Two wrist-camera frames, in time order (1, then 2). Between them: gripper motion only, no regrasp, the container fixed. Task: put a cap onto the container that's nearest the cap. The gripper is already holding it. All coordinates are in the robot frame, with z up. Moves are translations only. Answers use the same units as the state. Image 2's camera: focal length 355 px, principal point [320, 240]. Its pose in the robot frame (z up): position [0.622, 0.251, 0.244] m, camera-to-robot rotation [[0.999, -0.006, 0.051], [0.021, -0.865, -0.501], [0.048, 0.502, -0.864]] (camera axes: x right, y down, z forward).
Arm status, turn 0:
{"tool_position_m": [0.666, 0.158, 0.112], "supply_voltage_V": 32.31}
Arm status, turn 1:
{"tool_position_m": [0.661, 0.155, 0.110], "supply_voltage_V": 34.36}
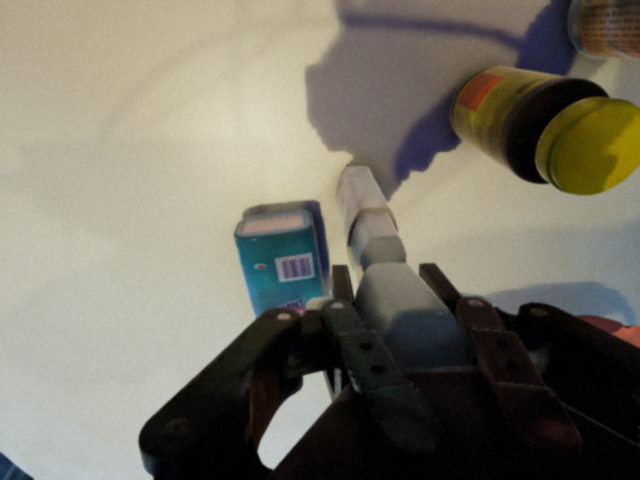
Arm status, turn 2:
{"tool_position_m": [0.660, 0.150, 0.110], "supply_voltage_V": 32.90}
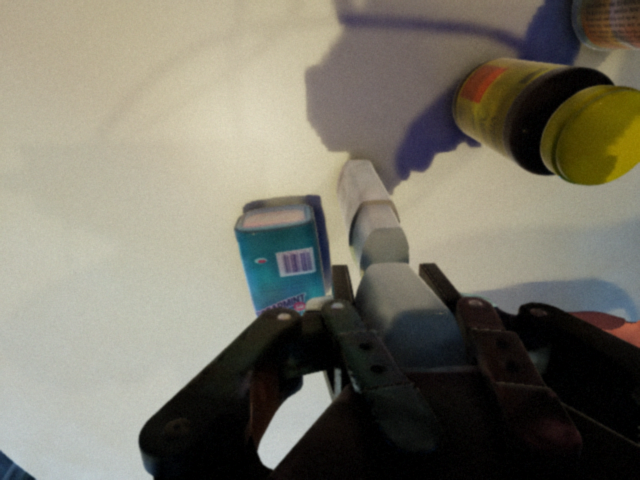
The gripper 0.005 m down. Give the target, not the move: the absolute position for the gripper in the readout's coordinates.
[0.660, 0.150, 0.105]

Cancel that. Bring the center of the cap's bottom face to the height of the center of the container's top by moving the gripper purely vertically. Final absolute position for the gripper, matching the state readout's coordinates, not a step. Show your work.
Now at [0.660, 0.150, 0.110]
Move by [0.000, 0.000, -0.033]
x: 0.660 + 0.000 = 0.660
y: 0.150 + 0.000 = 0.150
z: 0.110 - 0.033 = 0.077
So: [0.660, 0.150, 0.077]
